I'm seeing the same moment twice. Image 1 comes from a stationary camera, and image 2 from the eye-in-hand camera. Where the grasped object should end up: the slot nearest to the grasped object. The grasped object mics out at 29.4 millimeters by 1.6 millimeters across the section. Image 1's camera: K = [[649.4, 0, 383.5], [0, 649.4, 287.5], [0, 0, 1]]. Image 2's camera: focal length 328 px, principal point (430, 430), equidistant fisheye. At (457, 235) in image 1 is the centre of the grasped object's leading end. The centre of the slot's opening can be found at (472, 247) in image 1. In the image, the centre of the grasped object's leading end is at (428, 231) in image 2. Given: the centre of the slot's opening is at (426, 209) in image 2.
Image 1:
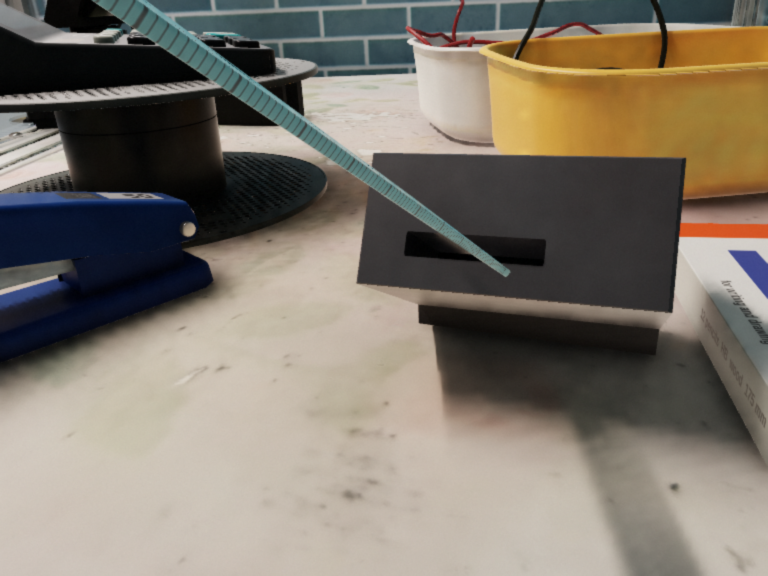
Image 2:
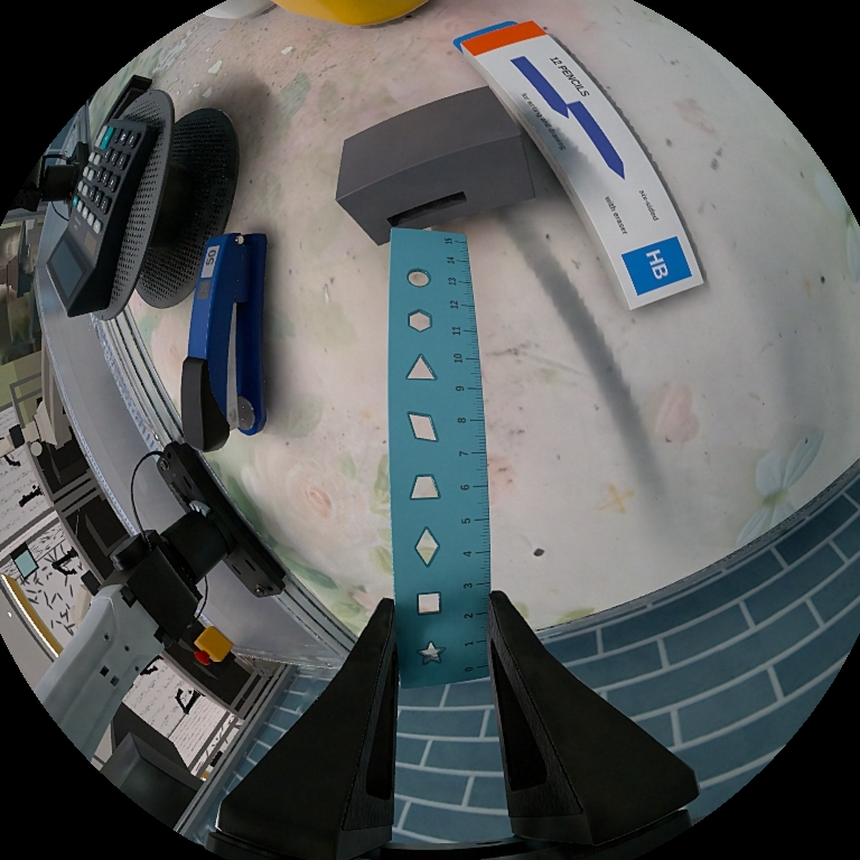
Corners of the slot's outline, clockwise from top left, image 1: (406, 231), (546, 239), (543, 266), (403, 255)
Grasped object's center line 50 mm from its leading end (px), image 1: (358, 165)
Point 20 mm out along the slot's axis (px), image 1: (452, 230)
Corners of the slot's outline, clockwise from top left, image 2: (386, 218), (463, 191), (468, 201), (392, 227)
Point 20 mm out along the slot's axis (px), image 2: (431, 241)
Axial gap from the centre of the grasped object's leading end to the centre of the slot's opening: 14.2 mm
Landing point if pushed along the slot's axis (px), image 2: (425, 209)
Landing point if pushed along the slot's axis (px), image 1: (471, 247)
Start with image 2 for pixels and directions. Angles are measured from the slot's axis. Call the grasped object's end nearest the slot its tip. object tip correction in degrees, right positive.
-4
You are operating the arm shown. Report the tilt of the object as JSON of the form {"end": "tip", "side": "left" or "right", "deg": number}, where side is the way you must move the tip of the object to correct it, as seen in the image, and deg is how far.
{"end": "tip", "side": "left", "deg": 4}
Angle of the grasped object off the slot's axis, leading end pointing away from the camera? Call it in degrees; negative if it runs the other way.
-1
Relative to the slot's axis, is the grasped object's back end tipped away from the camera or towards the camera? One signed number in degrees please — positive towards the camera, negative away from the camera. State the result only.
-1
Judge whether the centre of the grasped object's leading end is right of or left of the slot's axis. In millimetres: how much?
Left, 0.3 mm
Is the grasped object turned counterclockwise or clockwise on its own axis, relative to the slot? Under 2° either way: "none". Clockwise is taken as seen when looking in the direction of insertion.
Clockwise
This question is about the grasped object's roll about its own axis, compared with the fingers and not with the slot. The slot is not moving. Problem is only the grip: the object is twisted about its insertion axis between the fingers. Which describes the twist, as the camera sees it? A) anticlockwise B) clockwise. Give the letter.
B
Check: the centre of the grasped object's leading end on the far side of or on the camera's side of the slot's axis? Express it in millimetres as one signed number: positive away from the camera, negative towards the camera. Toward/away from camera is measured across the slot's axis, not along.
-0.1
